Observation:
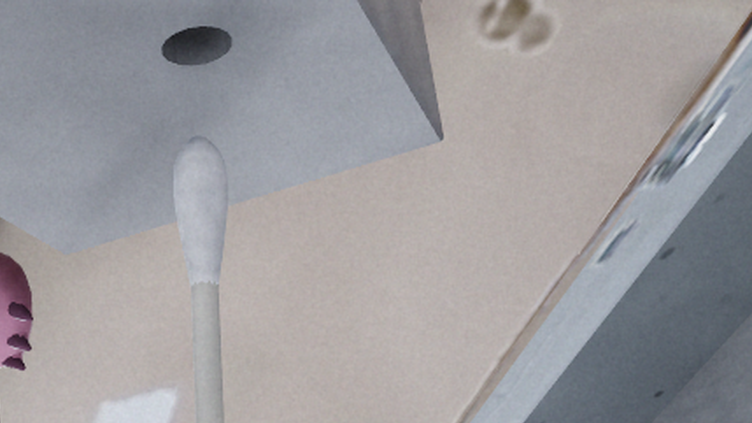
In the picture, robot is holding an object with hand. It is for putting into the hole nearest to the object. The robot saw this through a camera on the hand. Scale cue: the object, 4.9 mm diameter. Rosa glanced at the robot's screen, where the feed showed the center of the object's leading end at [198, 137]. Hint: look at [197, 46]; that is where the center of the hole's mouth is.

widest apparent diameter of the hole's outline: 71 px
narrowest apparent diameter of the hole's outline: 38 px
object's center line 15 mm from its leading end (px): [205, 297]
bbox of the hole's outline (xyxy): [161, 26, 232, 65]
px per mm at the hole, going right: 11.6
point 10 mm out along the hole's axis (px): [212, 154]
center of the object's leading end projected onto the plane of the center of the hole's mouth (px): [190, 75]

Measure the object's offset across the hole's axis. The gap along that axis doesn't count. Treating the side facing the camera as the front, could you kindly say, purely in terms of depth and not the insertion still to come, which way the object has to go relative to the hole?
Toward the front

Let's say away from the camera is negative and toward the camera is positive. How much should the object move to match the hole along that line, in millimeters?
+4.8 mm

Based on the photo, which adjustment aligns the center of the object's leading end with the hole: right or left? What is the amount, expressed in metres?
0.0010 m right

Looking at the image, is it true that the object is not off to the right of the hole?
Yes

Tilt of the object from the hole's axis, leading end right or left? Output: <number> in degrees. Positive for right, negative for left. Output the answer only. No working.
5

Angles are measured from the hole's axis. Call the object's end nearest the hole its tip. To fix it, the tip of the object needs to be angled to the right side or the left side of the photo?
It needs to be angled to the left side.
